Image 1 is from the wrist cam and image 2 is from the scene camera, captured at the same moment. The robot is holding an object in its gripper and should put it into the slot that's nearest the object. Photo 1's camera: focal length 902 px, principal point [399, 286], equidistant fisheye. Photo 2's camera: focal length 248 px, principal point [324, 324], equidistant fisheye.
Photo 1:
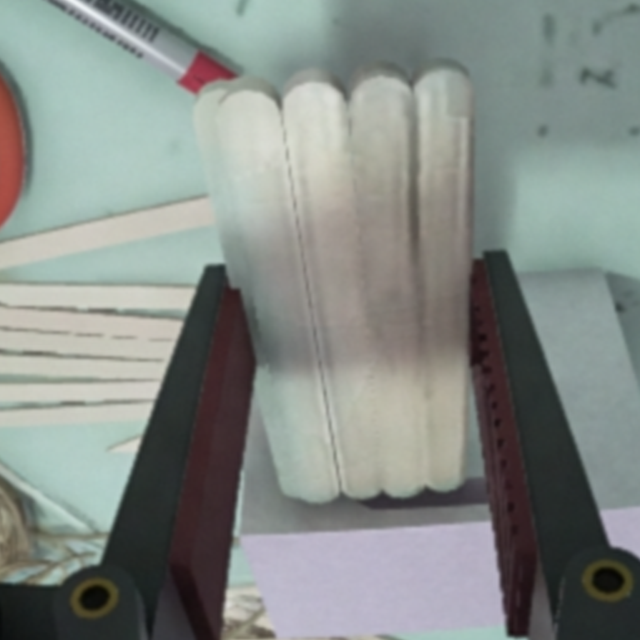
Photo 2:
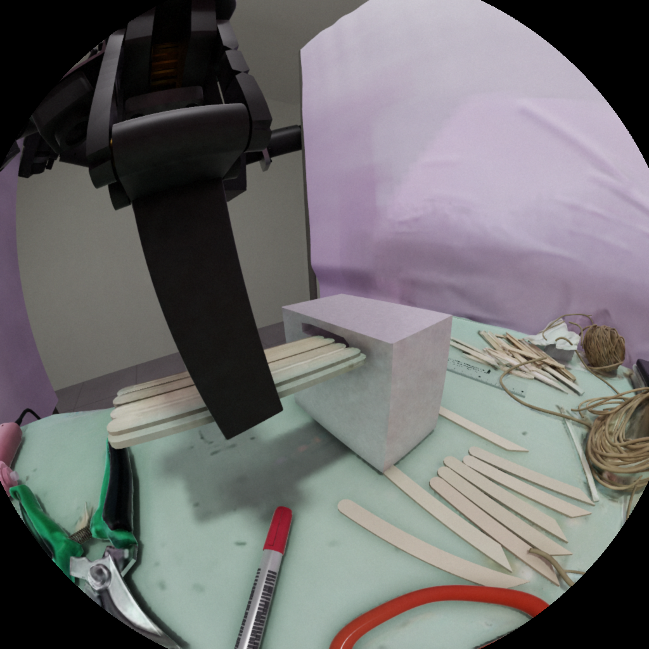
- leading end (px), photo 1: [375, 491]
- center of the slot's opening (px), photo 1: [454, 492]
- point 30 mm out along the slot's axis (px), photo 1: [454, 416]
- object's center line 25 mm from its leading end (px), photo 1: [368, 430]
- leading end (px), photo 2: [341, 345]
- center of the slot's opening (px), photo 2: [322, 335]
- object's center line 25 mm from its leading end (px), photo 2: [300, 359]
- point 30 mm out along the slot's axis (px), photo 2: [277, 349]
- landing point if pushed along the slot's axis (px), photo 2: [343, 344]
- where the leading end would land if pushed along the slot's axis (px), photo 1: [375, 495]
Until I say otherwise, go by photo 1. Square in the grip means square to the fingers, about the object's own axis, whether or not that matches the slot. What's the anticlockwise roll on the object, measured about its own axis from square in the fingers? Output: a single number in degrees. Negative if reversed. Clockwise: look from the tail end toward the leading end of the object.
3
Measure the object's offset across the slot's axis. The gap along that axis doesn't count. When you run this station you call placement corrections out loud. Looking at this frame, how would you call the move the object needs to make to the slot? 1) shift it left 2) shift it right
2
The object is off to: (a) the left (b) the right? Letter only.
a
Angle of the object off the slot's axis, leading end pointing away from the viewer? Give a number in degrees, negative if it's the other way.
1
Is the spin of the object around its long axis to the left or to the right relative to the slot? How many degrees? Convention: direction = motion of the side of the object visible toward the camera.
right, 2 degrees
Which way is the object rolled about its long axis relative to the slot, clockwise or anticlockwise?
anticlockwise
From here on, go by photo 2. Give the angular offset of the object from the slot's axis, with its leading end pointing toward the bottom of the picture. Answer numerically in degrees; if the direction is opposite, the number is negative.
1
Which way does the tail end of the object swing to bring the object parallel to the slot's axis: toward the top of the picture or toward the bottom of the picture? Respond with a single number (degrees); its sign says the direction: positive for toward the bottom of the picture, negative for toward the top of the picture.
1
